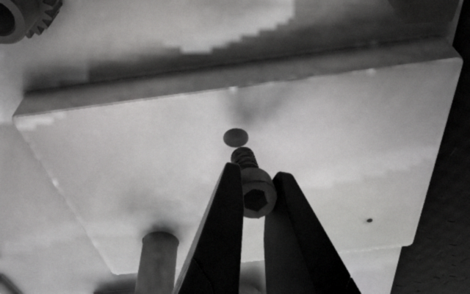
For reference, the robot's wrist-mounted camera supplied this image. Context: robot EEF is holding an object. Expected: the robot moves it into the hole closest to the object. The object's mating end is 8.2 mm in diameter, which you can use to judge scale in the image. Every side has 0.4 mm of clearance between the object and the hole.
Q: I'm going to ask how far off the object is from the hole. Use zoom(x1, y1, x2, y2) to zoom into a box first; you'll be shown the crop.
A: zoom(160, 120, 310, 270)
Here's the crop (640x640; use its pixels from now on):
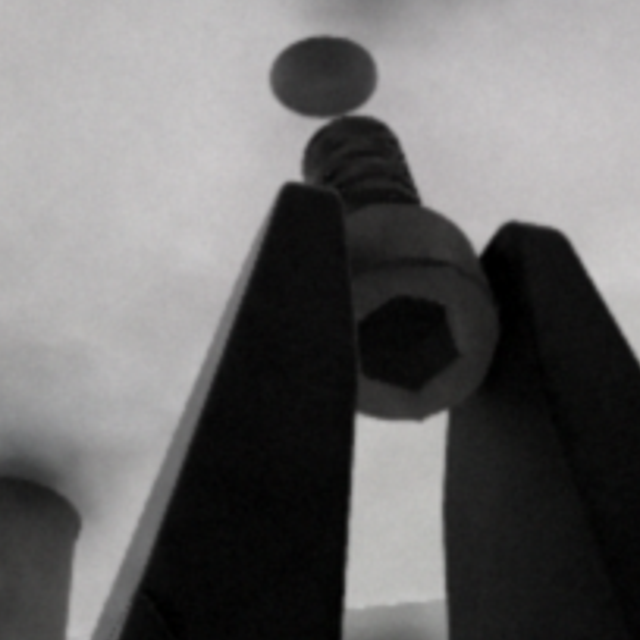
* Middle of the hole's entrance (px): (324, 78)
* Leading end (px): (351, 158)
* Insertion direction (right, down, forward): [-0.03, -0.68, 0.74]
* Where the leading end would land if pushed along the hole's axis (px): (346, 80)
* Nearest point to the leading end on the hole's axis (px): (327, 157)

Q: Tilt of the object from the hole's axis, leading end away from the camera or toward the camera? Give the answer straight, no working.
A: Away

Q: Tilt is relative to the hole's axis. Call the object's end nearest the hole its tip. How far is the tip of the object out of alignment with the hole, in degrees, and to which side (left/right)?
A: 6 degrees, left

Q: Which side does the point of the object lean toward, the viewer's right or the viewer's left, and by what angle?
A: The viewer's left, 6°
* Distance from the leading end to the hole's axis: 1.9 mm
